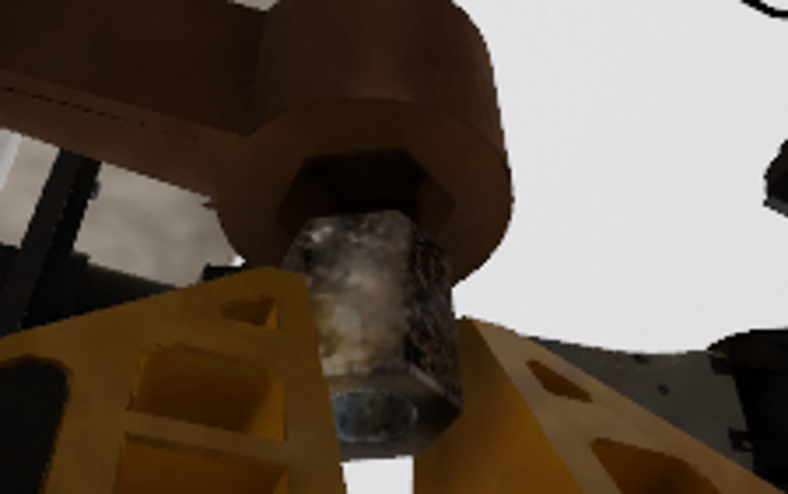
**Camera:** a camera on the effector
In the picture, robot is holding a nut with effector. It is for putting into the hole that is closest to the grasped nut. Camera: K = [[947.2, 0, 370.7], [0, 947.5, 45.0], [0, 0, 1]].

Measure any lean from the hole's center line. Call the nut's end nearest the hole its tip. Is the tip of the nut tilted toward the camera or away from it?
toward
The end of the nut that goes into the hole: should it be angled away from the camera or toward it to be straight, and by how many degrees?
Away from the camera, 4.2°
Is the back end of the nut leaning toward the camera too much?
No
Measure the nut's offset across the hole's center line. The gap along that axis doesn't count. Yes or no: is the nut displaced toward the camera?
No
